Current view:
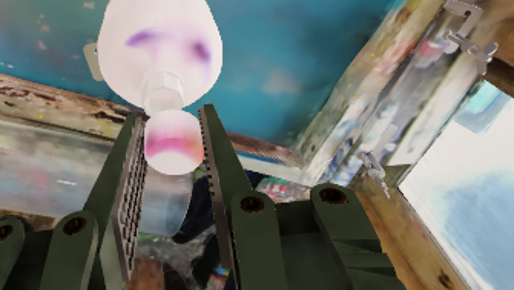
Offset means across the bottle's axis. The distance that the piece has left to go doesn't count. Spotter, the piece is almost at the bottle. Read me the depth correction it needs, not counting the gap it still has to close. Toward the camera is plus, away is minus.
+5 mm
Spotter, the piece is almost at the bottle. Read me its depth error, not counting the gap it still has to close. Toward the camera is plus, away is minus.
-5 mm
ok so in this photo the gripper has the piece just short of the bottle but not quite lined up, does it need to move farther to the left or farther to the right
farther to the left
